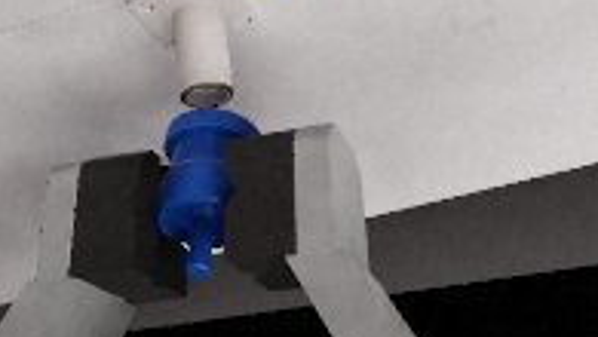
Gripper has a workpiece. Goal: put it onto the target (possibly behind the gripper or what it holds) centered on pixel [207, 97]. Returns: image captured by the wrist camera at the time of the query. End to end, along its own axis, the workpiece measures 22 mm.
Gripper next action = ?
Tilt the workpiece's rear end 12° right and 14° to the far side, pivoting on its leading end. Then slide it straight on.
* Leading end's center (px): (214, 136)
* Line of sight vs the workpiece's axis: 54°
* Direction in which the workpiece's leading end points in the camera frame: [0.08, -0.71, 0.70]
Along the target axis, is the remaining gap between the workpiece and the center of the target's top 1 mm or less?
No
